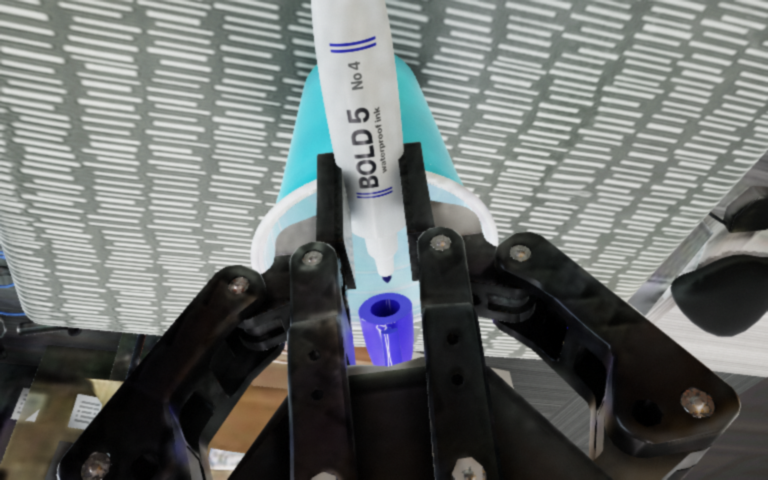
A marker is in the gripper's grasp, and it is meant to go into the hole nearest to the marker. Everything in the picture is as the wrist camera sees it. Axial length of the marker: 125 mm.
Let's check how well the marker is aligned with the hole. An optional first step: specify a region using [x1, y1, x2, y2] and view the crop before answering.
[330, 220, 450, 340]
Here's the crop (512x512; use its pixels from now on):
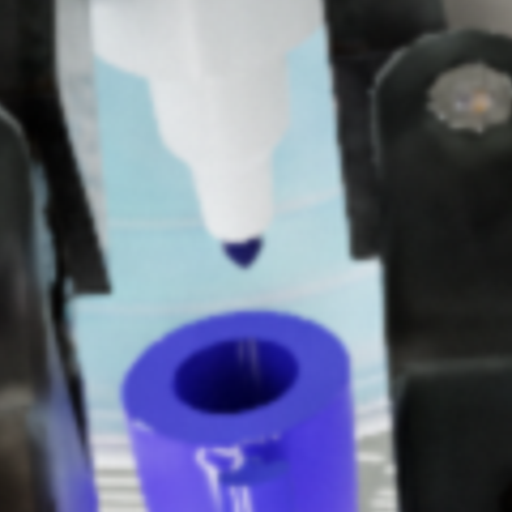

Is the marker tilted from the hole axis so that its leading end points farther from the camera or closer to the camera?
Farther

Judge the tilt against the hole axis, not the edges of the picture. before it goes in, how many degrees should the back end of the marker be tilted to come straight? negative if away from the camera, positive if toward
-7°
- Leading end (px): (246, 266)
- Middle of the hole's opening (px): (235, 377)
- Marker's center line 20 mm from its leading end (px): (227, 140)
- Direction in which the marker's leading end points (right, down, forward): [0.09, 0.60, 0.80]
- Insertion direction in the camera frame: [0.09, 0.69, 0.72]
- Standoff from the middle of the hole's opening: 16 mm
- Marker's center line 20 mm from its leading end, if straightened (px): (226, 119)
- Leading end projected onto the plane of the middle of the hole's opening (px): (260, 374)
